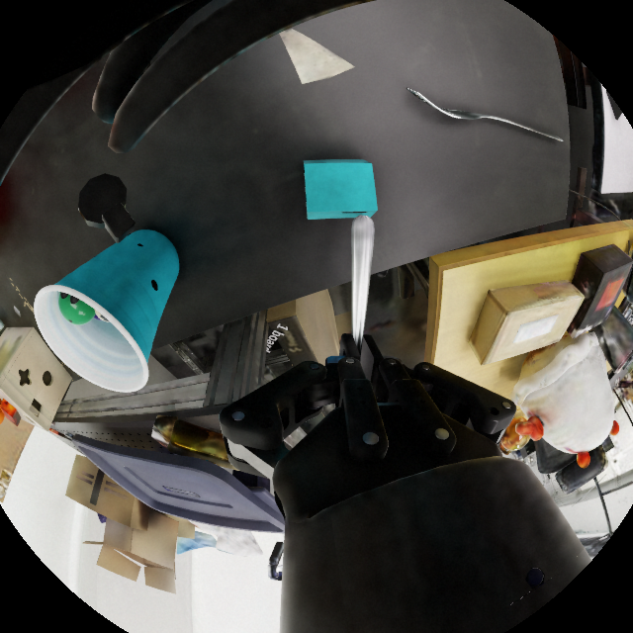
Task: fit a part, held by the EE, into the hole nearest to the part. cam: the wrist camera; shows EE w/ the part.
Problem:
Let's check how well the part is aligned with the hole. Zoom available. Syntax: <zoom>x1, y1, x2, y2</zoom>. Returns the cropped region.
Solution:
<zoom>300, 180, 400, 280</zoom>
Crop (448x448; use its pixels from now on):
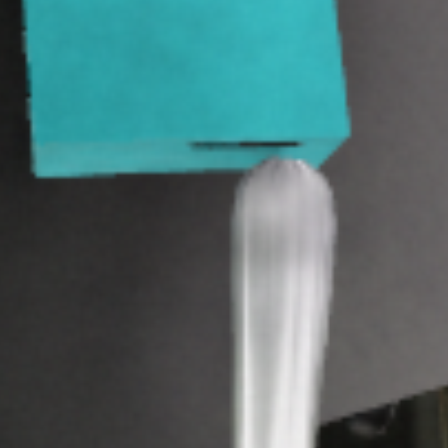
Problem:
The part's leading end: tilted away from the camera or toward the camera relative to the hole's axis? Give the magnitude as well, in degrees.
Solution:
Toward, 1°
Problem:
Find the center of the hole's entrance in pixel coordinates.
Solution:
x=243, y=145
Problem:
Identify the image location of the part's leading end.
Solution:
x=285, y=159
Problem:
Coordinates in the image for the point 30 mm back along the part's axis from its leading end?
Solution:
x=280, y=362
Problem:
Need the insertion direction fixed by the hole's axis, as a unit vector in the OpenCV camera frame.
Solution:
[-0.07, -0.99, -0.13]
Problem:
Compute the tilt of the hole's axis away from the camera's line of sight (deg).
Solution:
75°
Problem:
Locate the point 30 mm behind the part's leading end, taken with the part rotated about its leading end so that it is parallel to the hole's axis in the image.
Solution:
x=302, y=361
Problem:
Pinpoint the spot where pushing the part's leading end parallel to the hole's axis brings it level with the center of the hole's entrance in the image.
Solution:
x=284, y=142
